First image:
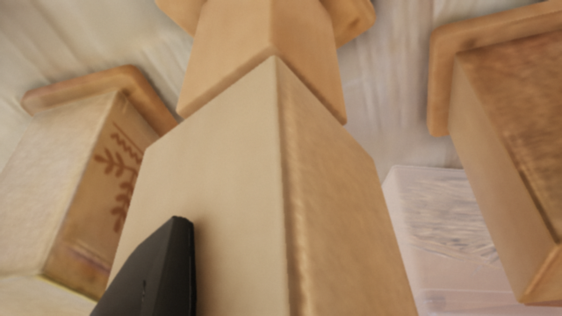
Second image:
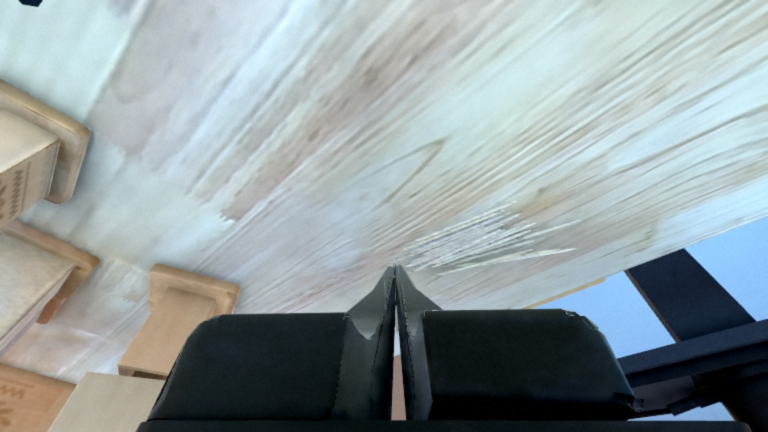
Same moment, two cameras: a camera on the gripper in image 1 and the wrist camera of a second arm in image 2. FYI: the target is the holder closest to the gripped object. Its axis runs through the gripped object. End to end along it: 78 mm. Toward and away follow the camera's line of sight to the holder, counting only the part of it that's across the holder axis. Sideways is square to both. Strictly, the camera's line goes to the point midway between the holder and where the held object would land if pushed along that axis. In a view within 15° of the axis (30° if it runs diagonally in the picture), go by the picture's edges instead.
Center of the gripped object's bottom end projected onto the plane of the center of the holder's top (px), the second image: (138, 382)
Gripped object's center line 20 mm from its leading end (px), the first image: (264, 220)
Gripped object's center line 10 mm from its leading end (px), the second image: (123, 409)
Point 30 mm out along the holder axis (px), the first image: (259, 224)
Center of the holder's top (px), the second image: (148, 379)

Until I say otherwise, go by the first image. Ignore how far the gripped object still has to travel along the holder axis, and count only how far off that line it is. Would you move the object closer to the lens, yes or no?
Yes

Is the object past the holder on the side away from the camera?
Yes
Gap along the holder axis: 0.004 m
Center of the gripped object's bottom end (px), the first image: (263, 154)
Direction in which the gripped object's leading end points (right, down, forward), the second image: [-0.06, -0.66, 0.75]
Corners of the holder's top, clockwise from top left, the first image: (172, 112), (271, 40), (350, 124), (257, 172)

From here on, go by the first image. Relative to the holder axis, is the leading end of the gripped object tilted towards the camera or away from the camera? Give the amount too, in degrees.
3° away

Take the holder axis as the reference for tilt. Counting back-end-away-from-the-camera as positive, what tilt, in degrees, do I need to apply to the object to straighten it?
3 degrees
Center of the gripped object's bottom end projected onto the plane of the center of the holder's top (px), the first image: (263, 142)
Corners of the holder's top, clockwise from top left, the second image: (116, 363), (179, 375), (176, 393), (119, 384)
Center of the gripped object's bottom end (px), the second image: (133, 390)
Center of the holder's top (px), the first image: (263, 118)

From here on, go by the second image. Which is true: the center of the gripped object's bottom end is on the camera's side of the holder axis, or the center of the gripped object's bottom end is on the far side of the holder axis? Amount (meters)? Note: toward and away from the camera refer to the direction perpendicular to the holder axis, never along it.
0.008 m to the far side

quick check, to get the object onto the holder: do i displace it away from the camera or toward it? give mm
toward the camera, 8 mm
